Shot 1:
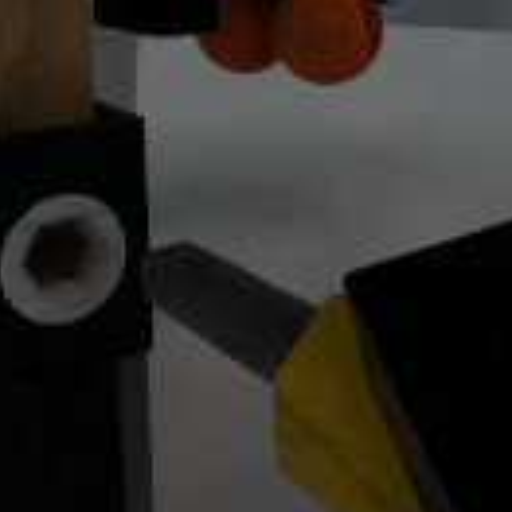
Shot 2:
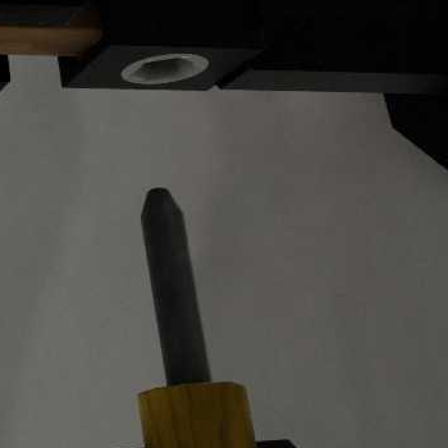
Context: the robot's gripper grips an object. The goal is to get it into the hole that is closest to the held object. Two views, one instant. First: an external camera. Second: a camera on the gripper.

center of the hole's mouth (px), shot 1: [65, 259]
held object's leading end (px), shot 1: [155, 264]
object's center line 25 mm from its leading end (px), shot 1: [332, 369]
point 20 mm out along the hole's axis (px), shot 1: [153, 324]
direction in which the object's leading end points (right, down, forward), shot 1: [-0.53, -0.15, 0.84]
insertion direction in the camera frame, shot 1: [-0.53, -0.16, 0.83]
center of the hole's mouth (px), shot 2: [164, 69]
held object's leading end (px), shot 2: [157, 189]
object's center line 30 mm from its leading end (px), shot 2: [193, 403]
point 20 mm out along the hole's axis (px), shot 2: [188, 193]
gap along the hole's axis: 19.6 mm
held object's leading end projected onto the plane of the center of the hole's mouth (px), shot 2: [135, 67]
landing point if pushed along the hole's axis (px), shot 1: [67, 209]

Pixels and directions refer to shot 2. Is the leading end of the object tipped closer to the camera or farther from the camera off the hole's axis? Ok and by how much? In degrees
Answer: 0 degrees

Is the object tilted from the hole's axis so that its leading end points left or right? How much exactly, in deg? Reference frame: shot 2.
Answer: right, 1 degree

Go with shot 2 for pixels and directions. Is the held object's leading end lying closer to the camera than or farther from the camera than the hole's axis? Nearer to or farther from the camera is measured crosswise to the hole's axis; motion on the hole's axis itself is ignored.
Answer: closer

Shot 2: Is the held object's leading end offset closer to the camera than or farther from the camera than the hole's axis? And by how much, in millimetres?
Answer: closer, 3.1 mm
